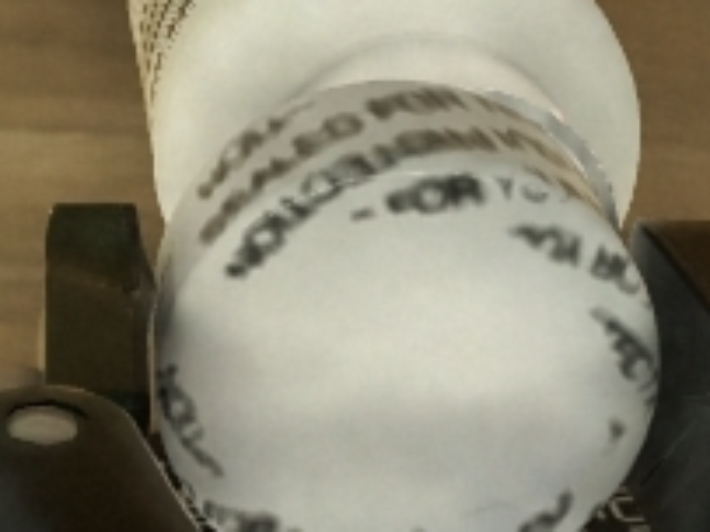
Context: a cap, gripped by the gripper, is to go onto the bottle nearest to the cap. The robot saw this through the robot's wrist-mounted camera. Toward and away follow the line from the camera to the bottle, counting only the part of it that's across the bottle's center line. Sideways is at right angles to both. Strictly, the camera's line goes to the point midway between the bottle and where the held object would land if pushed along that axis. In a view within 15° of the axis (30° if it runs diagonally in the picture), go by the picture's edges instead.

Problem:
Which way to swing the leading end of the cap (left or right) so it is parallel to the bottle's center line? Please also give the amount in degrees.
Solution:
Left, 1°
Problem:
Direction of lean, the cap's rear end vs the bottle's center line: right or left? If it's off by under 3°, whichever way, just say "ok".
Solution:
ok
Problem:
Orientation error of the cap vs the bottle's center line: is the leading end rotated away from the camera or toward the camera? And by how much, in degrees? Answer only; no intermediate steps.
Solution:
Toward, 3°
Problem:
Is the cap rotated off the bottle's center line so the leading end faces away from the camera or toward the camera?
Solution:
Toward
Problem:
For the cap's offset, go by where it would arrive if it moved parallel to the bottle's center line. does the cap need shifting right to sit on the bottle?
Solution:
yes
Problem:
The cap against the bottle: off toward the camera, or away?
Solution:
toward the camera
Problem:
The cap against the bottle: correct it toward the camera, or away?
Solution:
away
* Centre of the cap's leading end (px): [380, 284]
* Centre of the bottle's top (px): [440, 254]
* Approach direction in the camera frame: [0.00, -0.38, 0.92]
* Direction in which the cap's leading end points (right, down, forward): [0.00, -0.43, 0.90]
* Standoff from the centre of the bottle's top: 6 mm
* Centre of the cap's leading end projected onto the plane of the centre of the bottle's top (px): [368, 252]
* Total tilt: 3°
